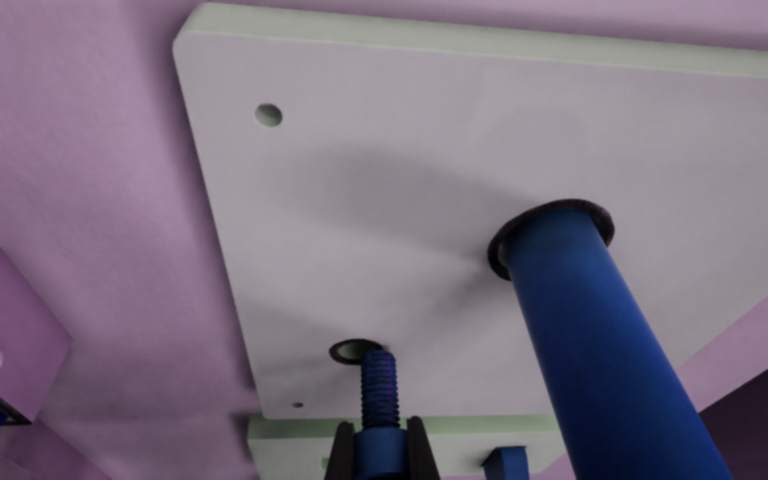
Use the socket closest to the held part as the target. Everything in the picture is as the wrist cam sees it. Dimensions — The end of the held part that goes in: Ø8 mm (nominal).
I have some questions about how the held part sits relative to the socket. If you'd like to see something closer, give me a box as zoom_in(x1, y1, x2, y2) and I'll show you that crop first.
zoom_in(280, 290, 470, 480)
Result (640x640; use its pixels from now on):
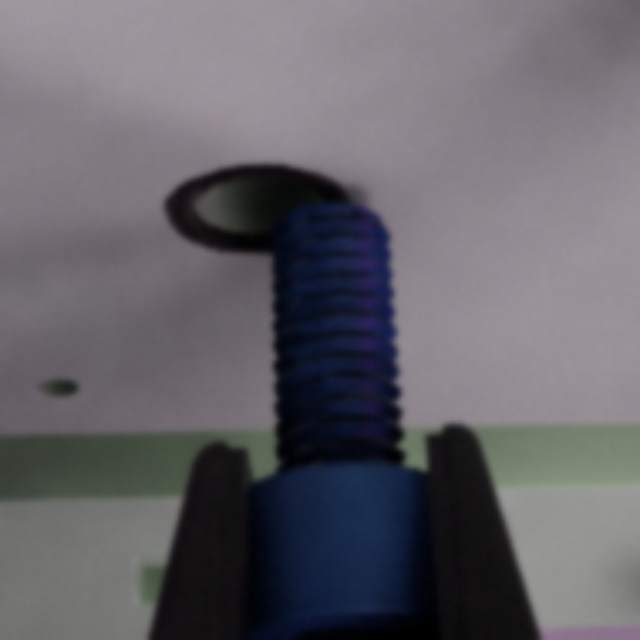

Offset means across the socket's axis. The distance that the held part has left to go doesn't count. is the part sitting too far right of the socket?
yes

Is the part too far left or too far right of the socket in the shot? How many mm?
Right, 4.8 mm
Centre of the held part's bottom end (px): [330, 228]
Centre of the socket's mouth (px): [259, 211]
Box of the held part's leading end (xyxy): [270, 201, 389, 253]
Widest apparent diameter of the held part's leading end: 119 px
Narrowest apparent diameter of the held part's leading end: 51 px
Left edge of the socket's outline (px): [192, 214]
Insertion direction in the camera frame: [-0.06, -0.73, 0.68]
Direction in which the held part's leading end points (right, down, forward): [-0.05, -0.77, 0.64]
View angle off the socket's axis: 61°
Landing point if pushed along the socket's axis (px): [329, 204]
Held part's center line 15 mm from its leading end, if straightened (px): [342, 454]
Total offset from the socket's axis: 4.8 mm
